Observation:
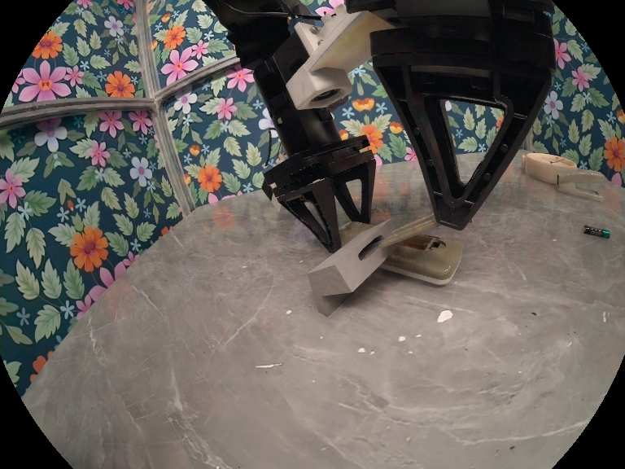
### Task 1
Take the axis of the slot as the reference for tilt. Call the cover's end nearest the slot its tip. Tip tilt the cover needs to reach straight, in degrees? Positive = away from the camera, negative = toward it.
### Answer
+4.5°
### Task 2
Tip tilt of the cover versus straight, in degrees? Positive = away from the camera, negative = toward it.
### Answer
-4.5°
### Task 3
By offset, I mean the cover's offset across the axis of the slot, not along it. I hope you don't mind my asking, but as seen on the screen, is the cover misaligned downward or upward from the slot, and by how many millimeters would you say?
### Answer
Upward, 1 mm
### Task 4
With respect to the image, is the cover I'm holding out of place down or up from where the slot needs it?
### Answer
up
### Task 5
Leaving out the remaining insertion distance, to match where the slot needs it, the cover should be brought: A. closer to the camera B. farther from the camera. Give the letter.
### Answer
A
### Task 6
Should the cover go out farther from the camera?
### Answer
No
